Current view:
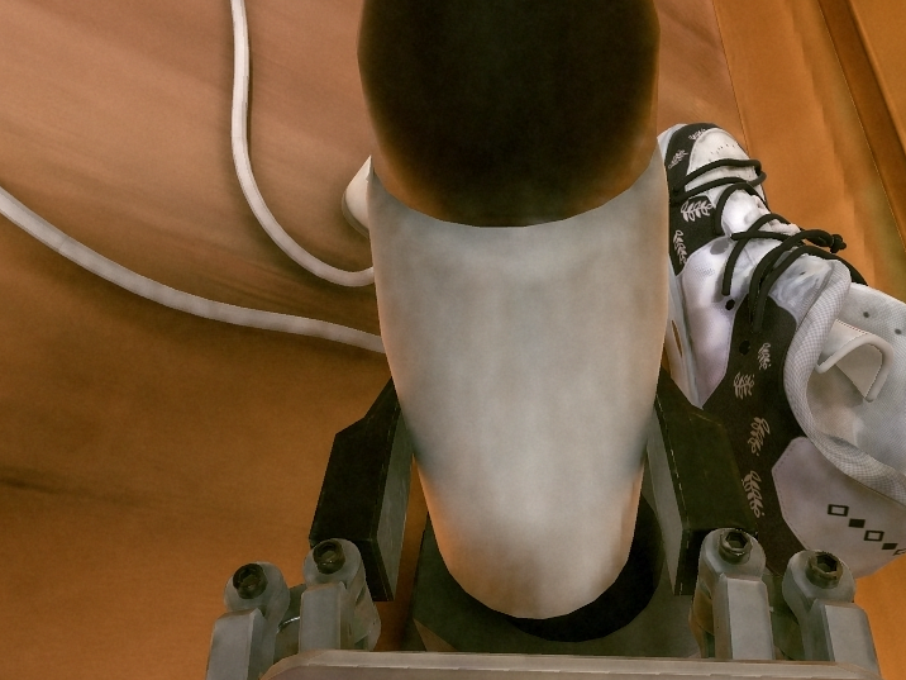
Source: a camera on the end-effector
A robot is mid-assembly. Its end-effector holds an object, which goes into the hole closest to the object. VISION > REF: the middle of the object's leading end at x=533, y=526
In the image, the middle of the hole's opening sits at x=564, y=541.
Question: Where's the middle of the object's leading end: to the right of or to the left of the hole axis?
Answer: left
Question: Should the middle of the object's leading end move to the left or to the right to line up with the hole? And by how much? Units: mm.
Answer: 8.7 mm right
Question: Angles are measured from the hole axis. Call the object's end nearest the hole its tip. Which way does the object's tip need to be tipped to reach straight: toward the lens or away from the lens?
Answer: Away from the lens, by 2°.
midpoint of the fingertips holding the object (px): x=525, y=353
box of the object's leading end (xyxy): [440, 448, 628, 620]
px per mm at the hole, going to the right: 3.5
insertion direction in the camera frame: [0.09, 0.65, 0.76]
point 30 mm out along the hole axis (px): x=565, y=492
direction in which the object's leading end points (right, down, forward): [0.09, 0.67, 0.73]
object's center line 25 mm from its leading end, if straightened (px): x=531, y=484
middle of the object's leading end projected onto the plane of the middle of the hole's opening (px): x=534, y=539
